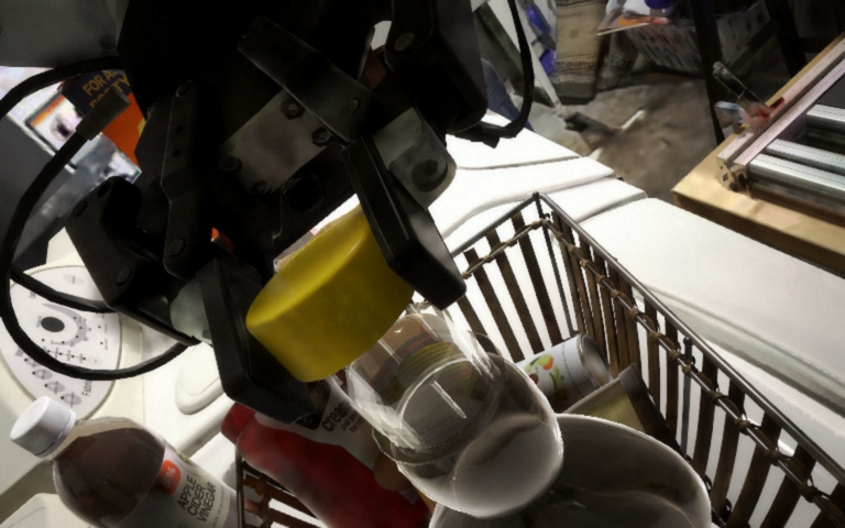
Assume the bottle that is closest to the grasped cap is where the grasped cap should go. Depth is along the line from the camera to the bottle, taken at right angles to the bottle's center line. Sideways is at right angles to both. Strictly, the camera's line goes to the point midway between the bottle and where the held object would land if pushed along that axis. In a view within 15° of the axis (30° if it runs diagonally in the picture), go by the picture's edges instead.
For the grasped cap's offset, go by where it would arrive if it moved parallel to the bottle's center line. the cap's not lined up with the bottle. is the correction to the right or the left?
to the right

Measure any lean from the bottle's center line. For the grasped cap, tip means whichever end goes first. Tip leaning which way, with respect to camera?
Toward the camera.

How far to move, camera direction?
7.1 mm toward the camera.
